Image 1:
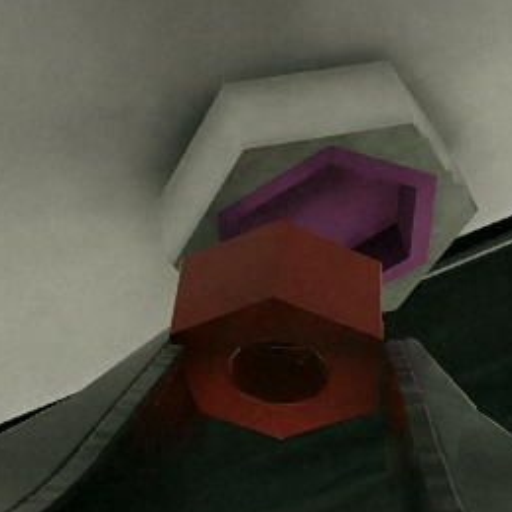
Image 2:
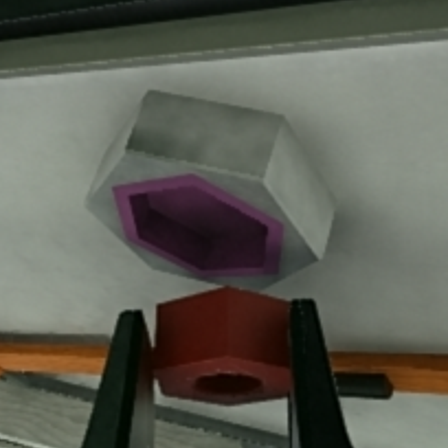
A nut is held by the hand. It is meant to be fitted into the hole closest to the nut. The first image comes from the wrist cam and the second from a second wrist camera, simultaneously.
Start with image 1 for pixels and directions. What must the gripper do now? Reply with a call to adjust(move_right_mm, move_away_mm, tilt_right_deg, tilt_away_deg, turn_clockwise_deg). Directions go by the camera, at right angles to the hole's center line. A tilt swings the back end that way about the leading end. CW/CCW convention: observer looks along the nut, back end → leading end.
adjust(9.3, 7.5, 15, 4, 0)
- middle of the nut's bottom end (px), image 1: [283, 297]
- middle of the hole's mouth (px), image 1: [328, 238]
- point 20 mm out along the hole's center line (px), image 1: [360, 334]
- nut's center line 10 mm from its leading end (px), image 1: [279, 351]
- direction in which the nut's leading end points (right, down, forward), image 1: [0.02, -0.73, 0.69]
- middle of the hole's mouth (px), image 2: [198, 232]
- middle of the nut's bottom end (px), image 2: [228, 319]
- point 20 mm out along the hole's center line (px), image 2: [169, 317]
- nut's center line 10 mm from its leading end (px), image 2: [228, 365]
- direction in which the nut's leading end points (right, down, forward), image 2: [0.03, -0.93, 0.38]
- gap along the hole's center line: 14.9 mm
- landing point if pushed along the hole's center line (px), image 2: [247, 257]
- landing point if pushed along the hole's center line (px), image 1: [263, 225]
